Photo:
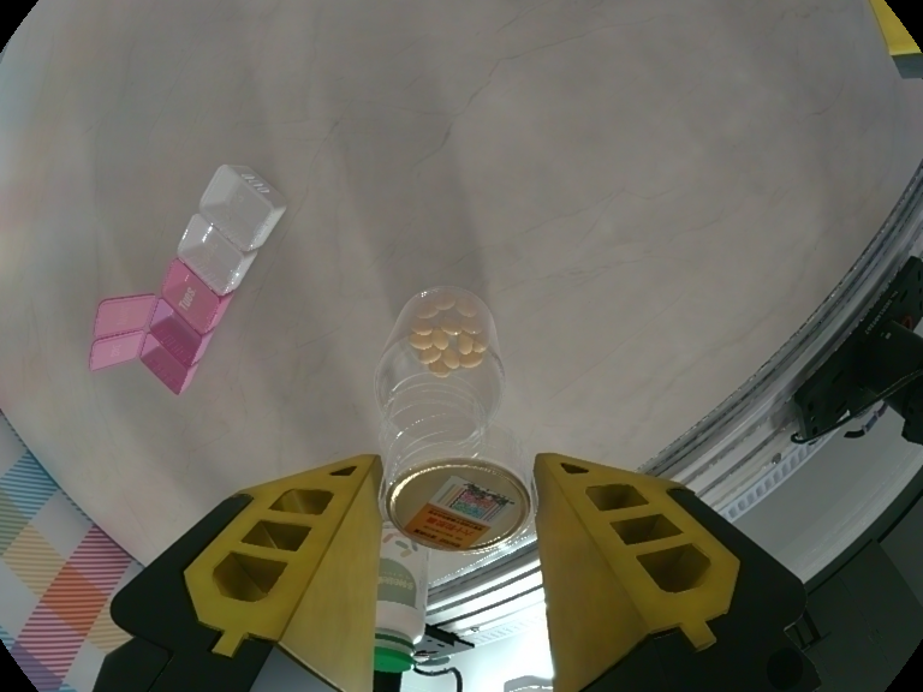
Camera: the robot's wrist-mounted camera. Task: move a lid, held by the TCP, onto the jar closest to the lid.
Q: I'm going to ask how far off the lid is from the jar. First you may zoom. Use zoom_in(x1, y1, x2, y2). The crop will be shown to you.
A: zoom_in(330, 290, 590, 550)
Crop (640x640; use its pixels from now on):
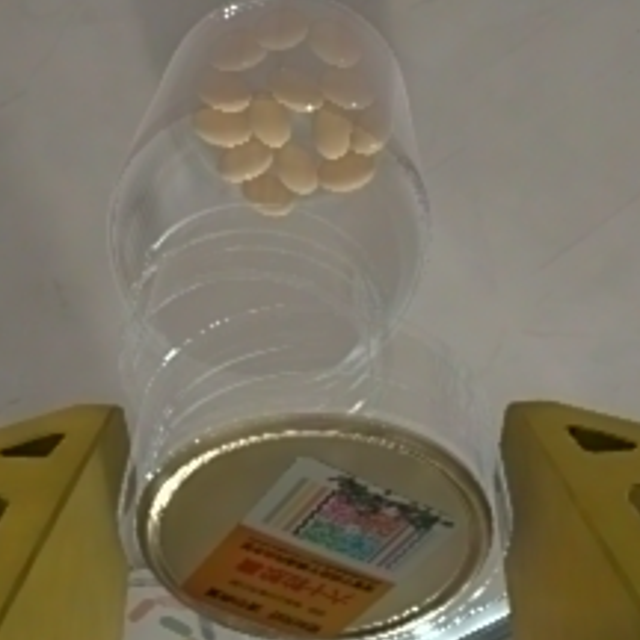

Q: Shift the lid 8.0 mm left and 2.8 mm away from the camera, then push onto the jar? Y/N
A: Yes. It's already straight, so go ahead.

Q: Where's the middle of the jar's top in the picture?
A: [251, 379]

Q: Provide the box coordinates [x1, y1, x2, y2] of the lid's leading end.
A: [139, 302, 493, 555]

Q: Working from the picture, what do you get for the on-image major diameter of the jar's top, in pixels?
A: 269 px

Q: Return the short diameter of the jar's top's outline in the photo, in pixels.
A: 205 px

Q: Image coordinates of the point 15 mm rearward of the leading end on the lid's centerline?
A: [314, 548]

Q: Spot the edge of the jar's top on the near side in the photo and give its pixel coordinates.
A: [256, 266]

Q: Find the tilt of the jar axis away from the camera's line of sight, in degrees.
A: 39°

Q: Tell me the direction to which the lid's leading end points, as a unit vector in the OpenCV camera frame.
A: [0.01, -0.41, 0.91]

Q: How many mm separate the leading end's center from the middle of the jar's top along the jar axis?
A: 14.2 mm

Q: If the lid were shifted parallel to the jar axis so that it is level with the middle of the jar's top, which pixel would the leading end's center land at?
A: [317, 366]
